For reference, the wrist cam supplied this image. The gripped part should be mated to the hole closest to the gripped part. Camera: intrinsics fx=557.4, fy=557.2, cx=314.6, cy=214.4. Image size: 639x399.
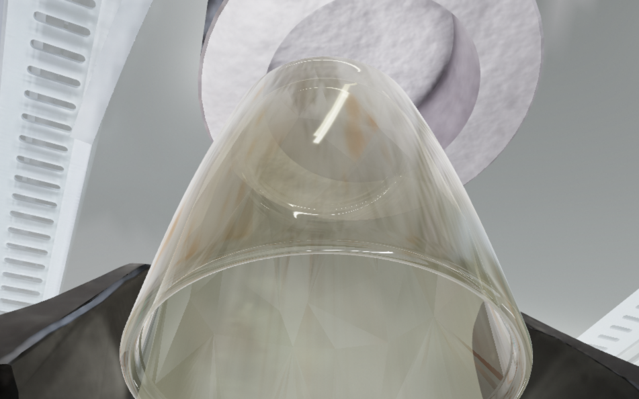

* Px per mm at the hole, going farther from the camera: 2.6
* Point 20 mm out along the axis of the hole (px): (382, 134)
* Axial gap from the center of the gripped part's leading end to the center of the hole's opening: 23.6 mm
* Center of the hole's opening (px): (371, 98)
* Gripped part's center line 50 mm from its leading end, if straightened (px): (347, 272)
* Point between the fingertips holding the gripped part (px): (324, 280)

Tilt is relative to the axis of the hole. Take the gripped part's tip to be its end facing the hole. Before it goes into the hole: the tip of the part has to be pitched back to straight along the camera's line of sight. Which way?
Toward the lens

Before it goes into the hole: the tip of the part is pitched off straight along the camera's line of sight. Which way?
Away from the lens

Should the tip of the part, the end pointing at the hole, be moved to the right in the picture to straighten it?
No
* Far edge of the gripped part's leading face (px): (343, 209)
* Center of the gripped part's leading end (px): (325, 141)
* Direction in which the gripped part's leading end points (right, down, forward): [0.01, -0.67, 0.74]
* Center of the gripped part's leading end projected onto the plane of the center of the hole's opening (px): (318, 98)

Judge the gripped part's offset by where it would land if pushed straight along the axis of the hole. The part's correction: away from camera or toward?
Away from the camera.
